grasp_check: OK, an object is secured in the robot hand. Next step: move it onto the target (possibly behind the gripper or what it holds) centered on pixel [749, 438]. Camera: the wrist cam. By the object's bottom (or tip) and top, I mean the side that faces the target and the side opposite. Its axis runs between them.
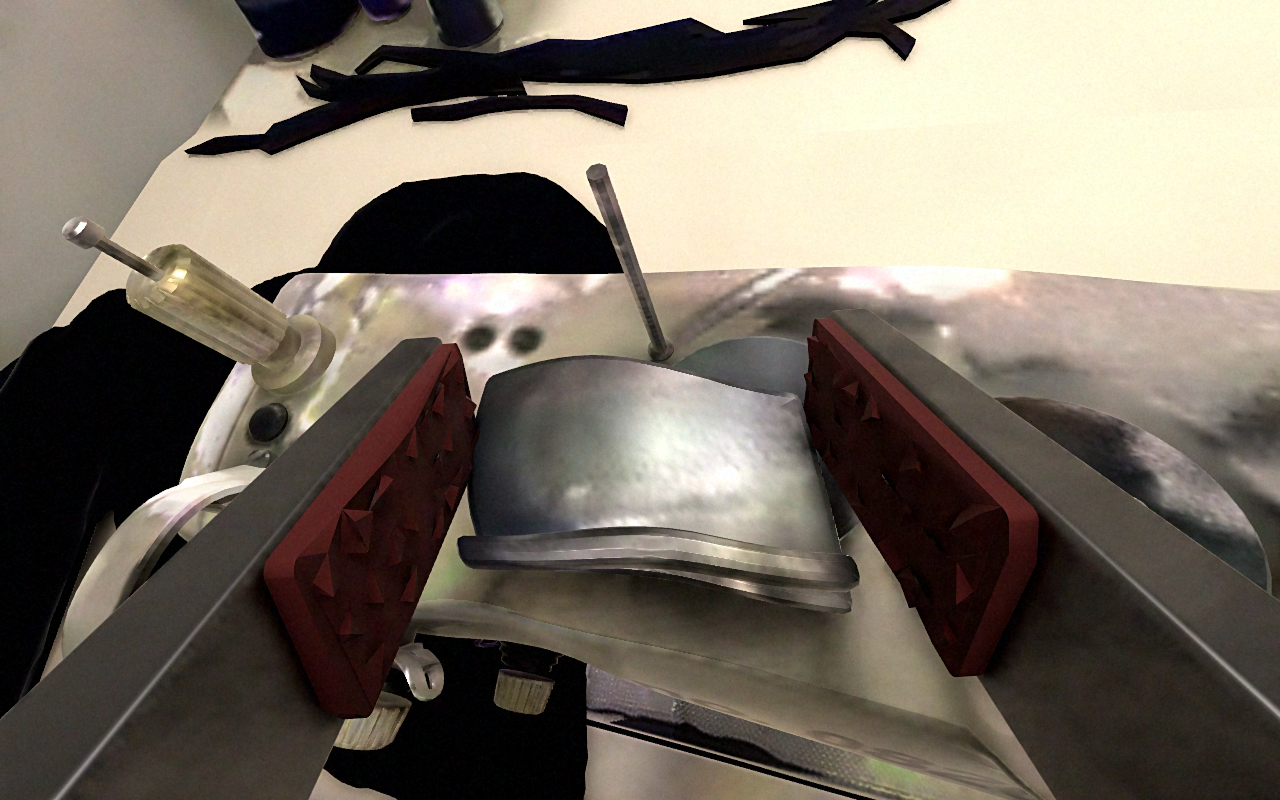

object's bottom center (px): (650, 465)
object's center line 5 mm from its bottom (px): (650, 450)
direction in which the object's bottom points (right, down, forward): [0.03, 0.49, 0.87]

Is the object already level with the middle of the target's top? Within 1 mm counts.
no
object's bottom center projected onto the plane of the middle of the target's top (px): (669, 490)

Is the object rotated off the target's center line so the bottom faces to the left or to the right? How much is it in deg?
left, 12 deg

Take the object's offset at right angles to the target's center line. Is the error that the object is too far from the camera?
No

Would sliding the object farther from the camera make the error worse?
No

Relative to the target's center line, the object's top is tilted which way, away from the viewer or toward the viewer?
away

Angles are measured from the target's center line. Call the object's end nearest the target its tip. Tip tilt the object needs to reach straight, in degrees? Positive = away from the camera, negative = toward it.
+2°
